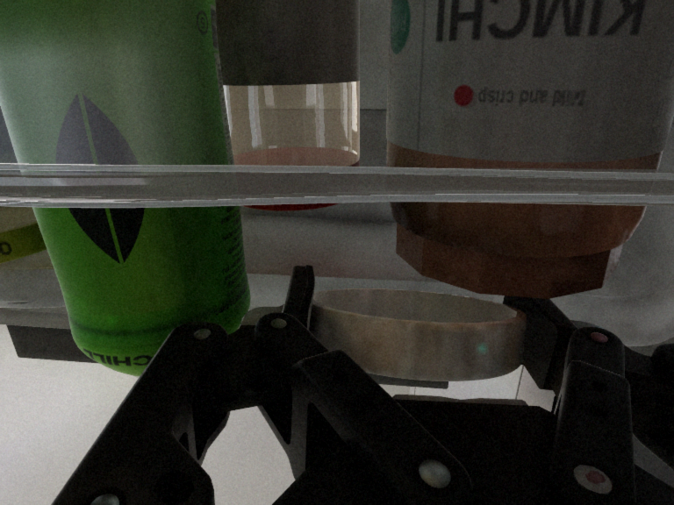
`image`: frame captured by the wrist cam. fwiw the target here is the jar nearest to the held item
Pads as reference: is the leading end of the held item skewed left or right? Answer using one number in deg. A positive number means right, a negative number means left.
0
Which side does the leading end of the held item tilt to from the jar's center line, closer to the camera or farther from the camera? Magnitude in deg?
farther, 21°
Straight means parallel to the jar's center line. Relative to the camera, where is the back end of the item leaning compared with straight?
Toward the camera
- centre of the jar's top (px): (498, 249)
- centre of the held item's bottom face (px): (411, 302)
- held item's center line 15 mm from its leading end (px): (408, 344)
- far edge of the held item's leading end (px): (420, 290)
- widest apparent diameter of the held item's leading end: 222 px
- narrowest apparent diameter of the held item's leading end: 32 px
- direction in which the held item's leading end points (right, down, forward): [0.05, -1.00, -0.04]
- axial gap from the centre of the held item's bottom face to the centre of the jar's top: 20.0 mm
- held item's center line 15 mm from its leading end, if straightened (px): (409, 338)
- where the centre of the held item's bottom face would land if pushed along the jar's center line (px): (414, 249)
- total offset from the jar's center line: 27.3 mm
